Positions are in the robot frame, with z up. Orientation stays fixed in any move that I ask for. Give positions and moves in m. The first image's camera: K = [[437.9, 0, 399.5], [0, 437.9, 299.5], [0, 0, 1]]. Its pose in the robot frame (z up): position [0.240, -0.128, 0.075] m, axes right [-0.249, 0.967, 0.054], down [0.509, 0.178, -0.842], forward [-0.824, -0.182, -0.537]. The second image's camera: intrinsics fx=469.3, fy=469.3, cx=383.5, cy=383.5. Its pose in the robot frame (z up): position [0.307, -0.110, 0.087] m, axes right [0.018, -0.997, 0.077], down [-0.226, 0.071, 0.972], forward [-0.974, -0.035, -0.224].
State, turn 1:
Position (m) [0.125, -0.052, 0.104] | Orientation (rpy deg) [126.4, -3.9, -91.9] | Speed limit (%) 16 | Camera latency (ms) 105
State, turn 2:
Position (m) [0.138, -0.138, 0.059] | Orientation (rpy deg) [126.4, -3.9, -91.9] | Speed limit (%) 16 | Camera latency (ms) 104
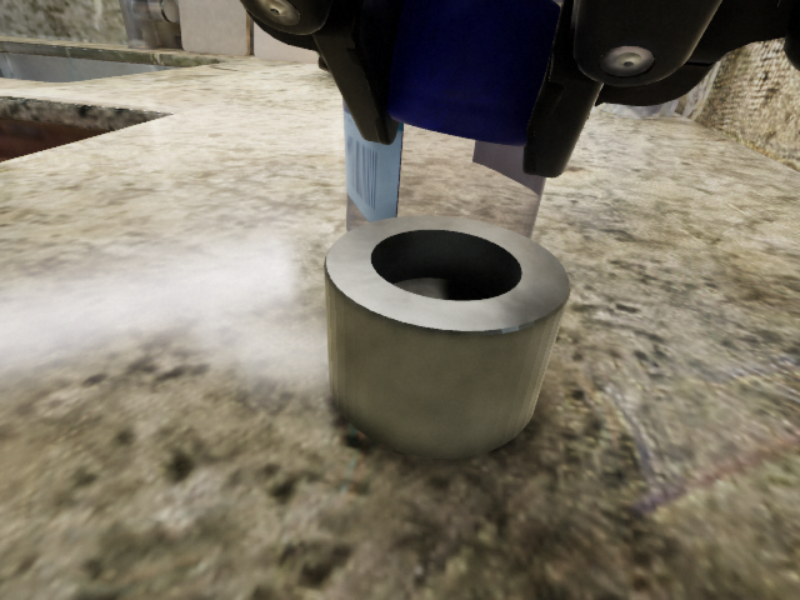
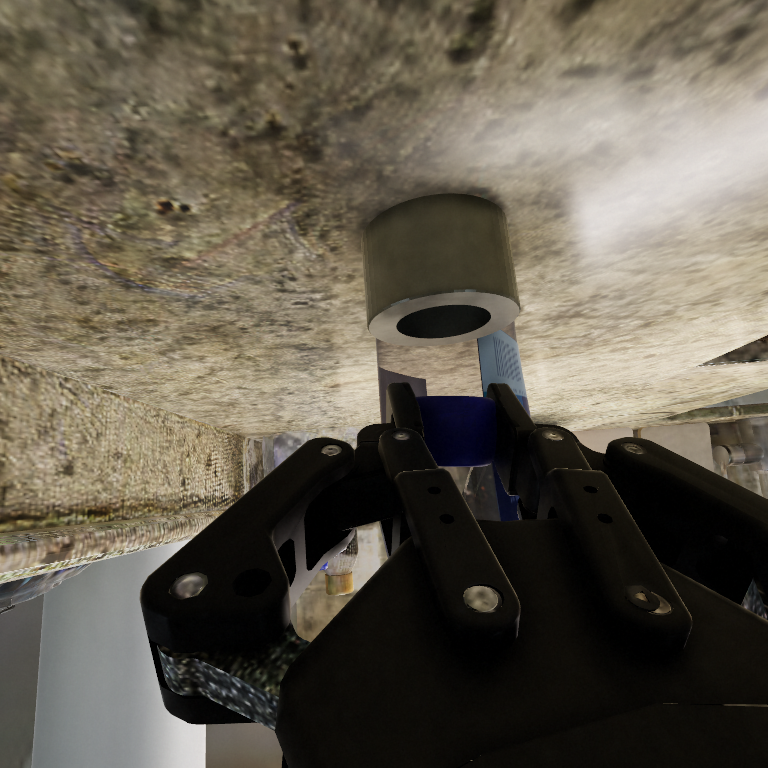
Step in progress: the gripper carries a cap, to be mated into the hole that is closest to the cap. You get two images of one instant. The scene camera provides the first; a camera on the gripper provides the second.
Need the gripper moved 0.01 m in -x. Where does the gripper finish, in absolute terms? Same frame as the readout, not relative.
[0.128, -0.138, 0.059]
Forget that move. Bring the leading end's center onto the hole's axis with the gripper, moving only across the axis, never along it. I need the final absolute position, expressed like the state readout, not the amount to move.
[0.145, -0.137, 0.059]
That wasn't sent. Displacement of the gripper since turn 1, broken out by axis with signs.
[0.013, -0.086, -0.045]
